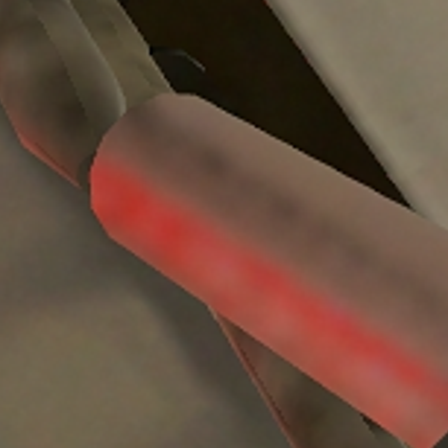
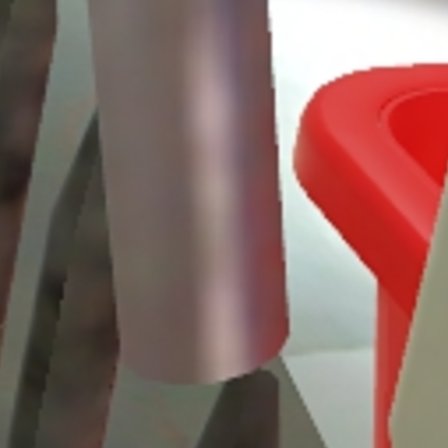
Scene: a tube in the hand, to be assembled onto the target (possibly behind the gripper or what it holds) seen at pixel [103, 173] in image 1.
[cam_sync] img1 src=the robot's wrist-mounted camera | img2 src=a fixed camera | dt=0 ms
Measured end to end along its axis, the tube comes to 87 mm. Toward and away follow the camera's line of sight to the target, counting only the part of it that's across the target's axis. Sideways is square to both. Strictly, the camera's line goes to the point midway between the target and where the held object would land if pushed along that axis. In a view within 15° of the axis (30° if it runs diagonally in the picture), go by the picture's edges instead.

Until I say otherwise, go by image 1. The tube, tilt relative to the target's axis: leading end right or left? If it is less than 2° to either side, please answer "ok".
Left
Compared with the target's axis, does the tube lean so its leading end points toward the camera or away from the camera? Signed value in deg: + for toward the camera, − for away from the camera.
0
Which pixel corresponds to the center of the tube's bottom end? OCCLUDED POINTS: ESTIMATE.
(166, 173)
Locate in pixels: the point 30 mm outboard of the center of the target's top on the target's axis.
(217, 379)
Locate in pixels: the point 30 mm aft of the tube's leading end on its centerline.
(390, 310)
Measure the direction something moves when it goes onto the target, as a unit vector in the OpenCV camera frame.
[-0.36, -0.37, 0.85]
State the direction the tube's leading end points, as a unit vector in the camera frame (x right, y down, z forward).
[-0.56, -0.24, 0.80]
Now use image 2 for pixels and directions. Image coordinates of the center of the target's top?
(253, 380)
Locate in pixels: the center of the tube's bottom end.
(205, 339)
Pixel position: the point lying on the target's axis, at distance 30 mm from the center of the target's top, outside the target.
(333, 14)
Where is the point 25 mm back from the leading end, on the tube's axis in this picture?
(181, 32)
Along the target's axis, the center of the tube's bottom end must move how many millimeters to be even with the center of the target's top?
2.8 mm
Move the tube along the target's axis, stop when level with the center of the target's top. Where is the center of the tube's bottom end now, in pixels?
(198, 372)
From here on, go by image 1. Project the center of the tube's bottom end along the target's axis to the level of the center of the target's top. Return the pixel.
(156, 157)
